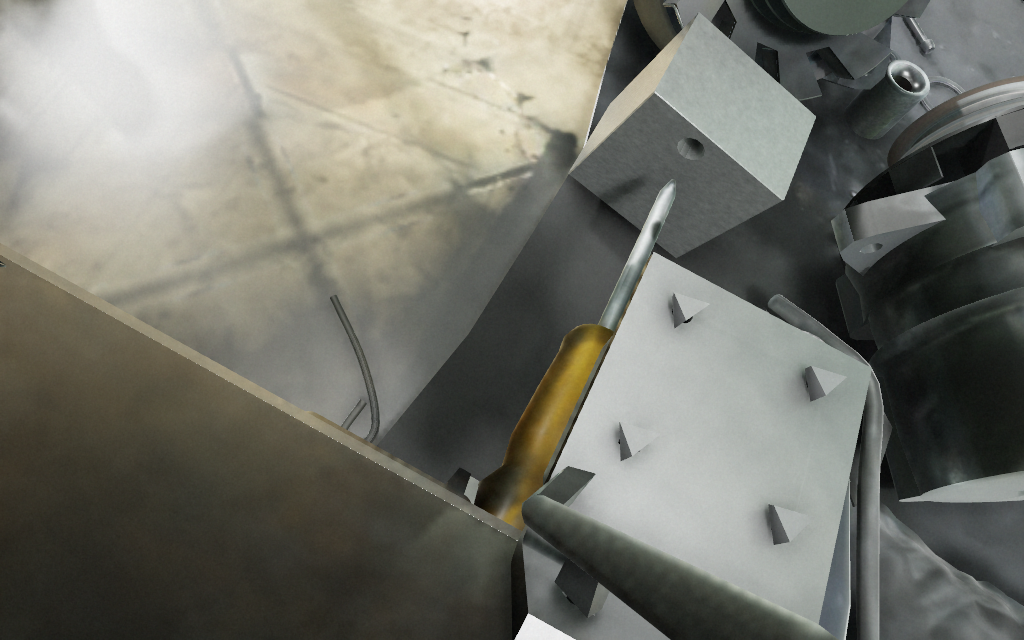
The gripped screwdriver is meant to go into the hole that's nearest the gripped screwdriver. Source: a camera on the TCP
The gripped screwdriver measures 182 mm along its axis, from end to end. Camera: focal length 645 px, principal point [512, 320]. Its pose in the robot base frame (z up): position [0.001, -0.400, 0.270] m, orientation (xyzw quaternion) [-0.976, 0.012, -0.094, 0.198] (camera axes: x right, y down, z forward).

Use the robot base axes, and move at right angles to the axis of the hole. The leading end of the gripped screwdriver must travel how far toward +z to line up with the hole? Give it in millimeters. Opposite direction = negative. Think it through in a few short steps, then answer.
Move to the right ≈ 0.5 mm, along [0.85, -0.51, 0.10]
Move away from the viewer ≈ -2.3 mm, along [0.09, -0.05, -0.99]
z: 0.5 × 0.1 + -2.3 × -0.99 = 2.3 mm
=> 2.3
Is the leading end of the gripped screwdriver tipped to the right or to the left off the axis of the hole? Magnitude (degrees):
Left, 1 degree
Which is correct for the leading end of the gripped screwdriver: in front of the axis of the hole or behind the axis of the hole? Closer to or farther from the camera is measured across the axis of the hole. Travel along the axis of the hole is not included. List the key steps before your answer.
Leading end at [673, 181], hole at [690, 149]
Gap along the axis ≈ 16.8 mm
Pushed straight in, it lands at [687, 152]
Its miss has a component of 4.2 px away from the viewer
Scale that way ≈ 1.87 px/mm
Offset = 4.2 / 1.87 = 2.2 mm
=> Behind
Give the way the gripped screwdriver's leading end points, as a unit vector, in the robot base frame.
[0.50, 0.85, -0.16]
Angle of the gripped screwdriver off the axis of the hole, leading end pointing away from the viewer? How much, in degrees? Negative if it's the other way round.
9
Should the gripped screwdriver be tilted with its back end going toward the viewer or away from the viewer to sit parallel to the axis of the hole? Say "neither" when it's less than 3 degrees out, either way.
Away
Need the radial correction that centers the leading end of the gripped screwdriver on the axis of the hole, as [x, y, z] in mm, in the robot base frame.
[0.2, -0.1, 2.3]
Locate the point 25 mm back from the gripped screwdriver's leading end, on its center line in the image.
[655, 221]
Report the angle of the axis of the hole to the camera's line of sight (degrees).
45 degrees
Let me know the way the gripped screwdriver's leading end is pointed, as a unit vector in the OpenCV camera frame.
[0.41, -0.72, 0.56]
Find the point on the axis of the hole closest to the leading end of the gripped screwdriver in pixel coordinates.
[676, 178]
